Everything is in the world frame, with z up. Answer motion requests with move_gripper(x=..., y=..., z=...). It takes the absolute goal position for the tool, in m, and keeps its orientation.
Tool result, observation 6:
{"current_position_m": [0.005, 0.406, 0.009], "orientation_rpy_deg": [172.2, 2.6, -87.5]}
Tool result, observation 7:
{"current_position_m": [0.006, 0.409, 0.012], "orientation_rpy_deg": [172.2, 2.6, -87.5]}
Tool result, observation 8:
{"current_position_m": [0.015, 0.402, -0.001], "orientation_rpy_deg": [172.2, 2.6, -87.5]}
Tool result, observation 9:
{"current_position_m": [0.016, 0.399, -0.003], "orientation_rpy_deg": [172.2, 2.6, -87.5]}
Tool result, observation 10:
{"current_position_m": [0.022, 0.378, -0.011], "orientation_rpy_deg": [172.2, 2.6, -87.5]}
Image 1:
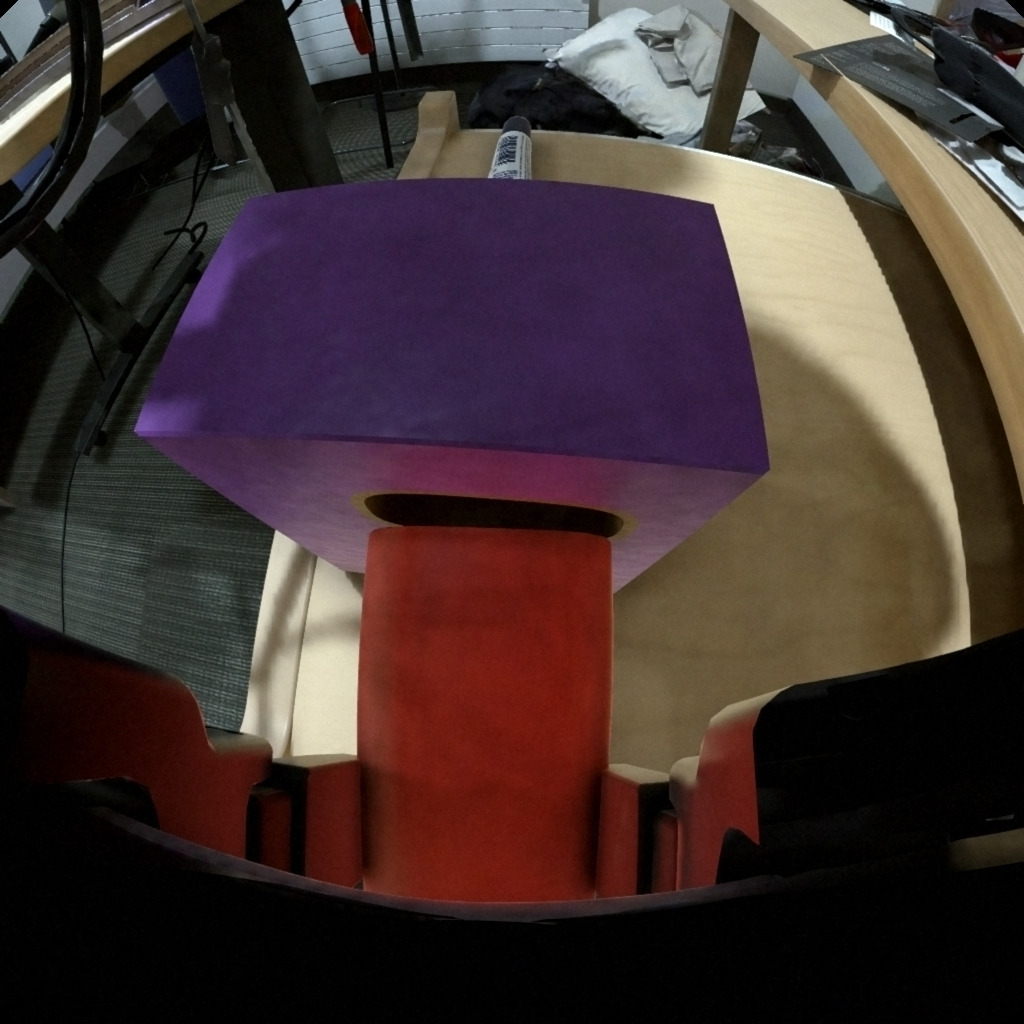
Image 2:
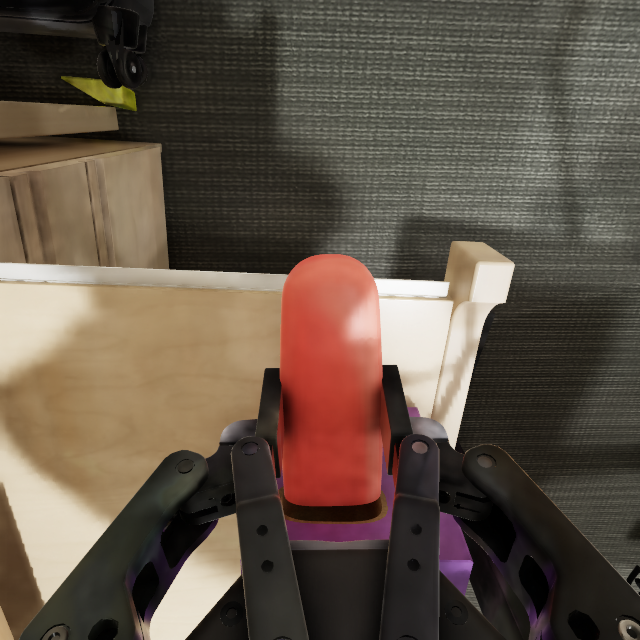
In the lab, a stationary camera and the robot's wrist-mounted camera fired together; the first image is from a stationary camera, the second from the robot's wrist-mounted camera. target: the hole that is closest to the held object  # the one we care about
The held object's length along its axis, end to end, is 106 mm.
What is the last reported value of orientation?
[172.2, 2.6, -87.5]

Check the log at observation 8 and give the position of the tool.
[0.015, 0.402, -0.001]
